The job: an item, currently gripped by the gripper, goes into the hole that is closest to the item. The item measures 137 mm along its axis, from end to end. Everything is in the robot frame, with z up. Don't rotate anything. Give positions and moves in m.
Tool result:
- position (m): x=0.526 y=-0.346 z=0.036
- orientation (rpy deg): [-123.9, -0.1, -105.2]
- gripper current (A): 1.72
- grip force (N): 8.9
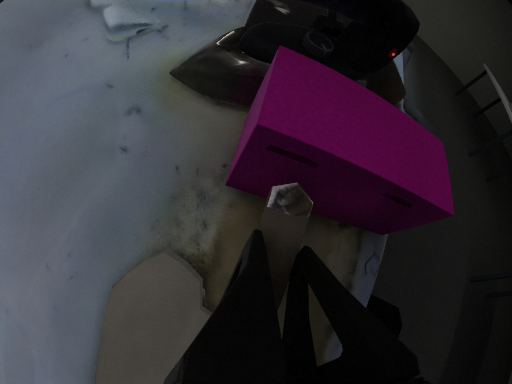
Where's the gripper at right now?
x=0.526 y=-0.346 z=0.036
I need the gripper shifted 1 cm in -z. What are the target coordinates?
x=0.526 y=-0.346 z=0.026
